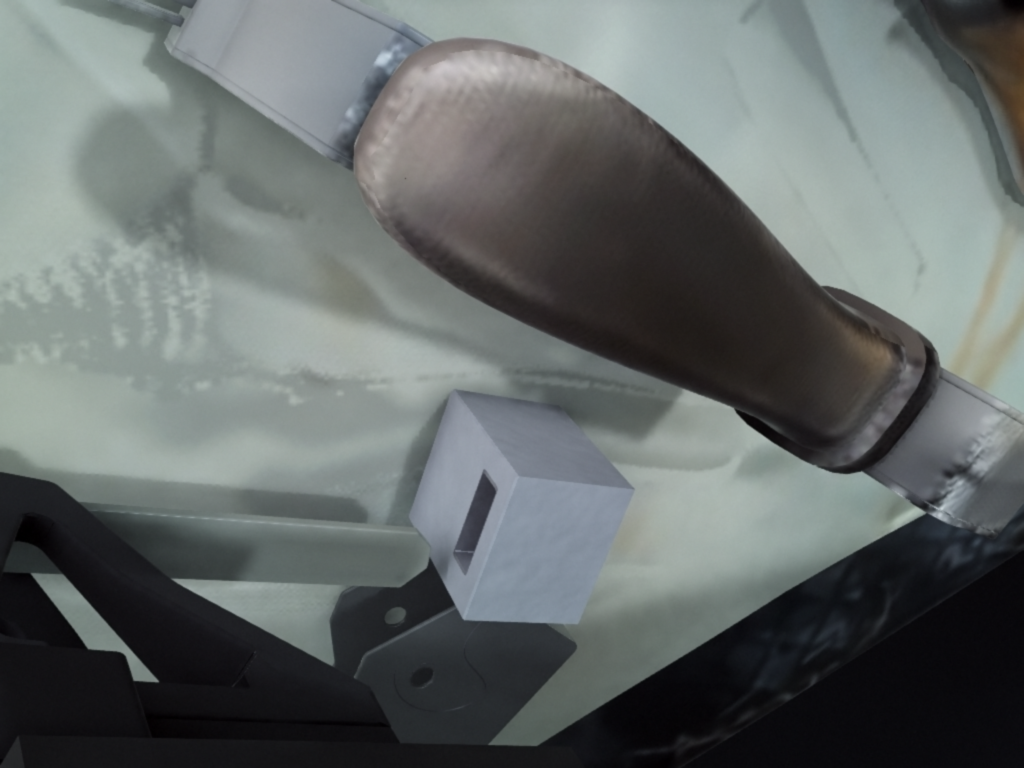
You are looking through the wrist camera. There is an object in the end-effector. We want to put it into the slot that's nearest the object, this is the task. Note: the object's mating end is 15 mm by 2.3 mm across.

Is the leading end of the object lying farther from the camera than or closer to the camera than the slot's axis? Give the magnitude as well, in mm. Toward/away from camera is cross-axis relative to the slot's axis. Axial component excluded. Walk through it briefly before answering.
Leading end at (428, 557), slot at (474, 522)
Gap along the axis ≈ 5.7 mm
Pushed straight in, it lands at (452, 559)
Its miss has a component of 19.2 px farther from the camera
Scale that way ≈ 2.06 px/mm
Offset = 19.2 / 2.06 = 9.3 mm
=> 9.3 mm farther

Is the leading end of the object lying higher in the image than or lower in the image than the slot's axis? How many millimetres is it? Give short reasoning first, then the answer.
Leading end at (428, 557), slot at (474, 522)
Gap along the axis ≈ 5.7 mm
Pushed straight in, it lands at (452, 559)
Its miss has a component of 38.7 px down in the image
Scale that way ≈ 4.67 px/mm
Offset = 38.7 / 4.67 = 8.3 mm
=> 8.3 mm lower

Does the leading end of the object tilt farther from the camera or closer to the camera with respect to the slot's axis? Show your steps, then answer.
Leading end at (428, 557)
50 mm back along its center line: (196, 543)
If it were straight, that would be at (194, 542)
The difference has a component of 2.1 px closer to the camera
At about 1.12 px/mm, that's 2.1 / 1.12 = 1.9 mm
Its rear end leans asin(1.9 / 50) = 2° that way, so its leading end points farther from the camera
=> farther

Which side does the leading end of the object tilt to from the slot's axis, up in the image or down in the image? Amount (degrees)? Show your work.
Leading end at (428, 557)
50 mm back along its center line: (196, 543)
If it were straight, that would be at (194, 542)
The difference has a component of 0.5 px down in the image
At about 5.27 px/mm, that's 0.5 / 5.27 = 0.1 mm
Its rear end leans asin(0.1 / 50) = 0° that way
=> 0°
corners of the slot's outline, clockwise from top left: (483, 471), (496, 490), (466, 573), (454, 552)
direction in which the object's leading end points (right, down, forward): [0.85, 0.14, 0.50]
